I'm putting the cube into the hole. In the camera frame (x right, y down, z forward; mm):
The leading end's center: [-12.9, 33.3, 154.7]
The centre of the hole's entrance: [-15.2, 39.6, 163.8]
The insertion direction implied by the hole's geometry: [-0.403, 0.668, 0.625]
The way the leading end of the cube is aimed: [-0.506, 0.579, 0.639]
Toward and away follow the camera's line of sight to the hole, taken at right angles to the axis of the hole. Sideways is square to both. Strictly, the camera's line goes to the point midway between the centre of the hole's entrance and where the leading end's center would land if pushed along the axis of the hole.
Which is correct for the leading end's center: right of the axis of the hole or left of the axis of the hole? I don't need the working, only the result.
Left
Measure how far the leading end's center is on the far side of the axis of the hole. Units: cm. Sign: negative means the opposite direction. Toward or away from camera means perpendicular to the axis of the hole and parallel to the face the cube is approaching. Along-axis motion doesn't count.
-0.31
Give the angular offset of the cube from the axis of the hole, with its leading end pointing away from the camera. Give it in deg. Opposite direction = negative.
0.9
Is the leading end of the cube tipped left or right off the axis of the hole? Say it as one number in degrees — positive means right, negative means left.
-7.8
